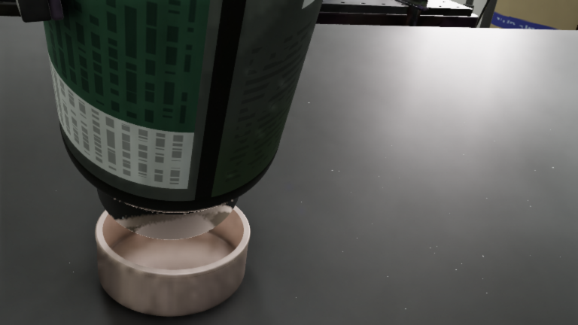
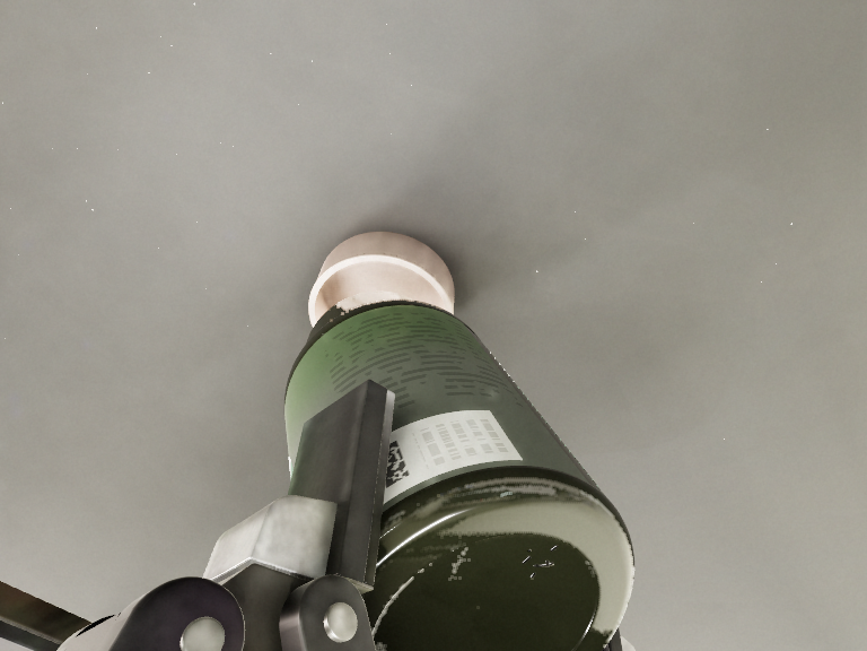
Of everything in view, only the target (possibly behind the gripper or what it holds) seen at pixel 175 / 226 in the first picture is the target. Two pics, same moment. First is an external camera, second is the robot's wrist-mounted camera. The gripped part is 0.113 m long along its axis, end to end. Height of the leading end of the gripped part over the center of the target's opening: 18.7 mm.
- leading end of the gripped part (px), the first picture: (170, 179)
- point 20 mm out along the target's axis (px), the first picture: (176, 177)
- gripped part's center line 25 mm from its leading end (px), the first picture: (174, 130)
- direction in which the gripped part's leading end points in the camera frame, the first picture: [-0.21, 0.62, 0.75]
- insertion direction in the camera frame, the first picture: [-0.11, 0.88, 0.46]
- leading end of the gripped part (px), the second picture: (374, 355)
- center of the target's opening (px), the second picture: (380, 317)
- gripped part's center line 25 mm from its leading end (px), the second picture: (389, 391)
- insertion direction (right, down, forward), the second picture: [0.06, -0.62, 0.78]
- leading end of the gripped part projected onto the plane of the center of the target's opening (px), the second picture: (381, 322)
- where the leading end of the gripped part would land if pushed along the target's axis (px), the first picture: (170, 224)
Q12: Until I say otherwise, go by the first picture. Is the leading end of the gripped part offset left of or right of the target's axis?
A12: left
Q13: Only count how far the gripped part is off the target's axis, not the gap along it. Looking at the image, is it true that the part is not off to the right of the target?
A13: Yes
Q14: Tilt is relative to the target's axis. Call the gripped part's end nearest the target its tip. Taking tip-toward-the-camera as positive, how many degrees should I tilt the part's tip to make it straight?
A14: 23 degrees
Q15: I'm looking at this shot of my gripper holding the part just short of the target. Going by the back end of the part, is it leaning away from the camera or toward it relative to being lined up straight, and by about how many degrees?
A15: Toward the camera, 23°
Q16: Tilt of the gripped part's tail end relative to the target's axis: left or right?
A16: right
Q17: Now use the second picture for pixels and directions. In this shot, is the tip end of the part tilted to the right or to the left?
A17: It's tilted to the left.
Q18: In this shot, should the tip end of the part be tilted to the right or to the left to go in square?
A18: It should be tilted to the right.
